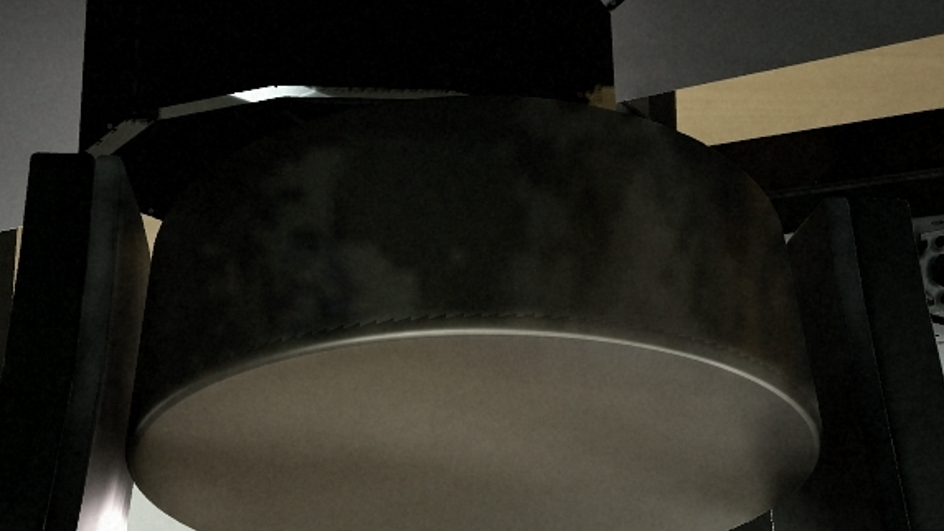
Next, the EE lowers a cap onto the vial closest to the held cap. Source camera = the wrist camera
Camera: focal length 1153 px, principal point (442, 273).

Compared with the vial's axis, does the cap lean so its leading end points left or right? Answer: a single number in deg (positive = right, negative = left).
1
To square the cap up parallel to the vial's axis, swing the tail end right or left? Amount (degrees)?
1° right
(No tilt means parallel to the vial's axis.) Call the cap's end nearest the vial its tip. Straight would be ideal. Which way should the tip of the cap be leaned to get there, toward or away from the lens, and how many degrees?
Toward the lens, 17°
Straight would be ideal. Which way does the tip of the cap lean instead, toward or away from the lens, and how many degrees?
Away from the lens, 17°
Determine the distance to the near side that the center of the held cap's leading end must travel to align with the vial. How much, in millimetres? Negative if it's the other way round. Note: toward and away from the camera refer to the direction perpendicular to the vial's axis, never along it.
-3
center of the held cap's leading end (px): (467, 288)
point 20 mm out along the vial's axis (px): (352, 401)
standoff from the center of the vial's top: 10 mm
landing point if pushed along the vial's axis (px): (465, 175)
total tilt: 17°
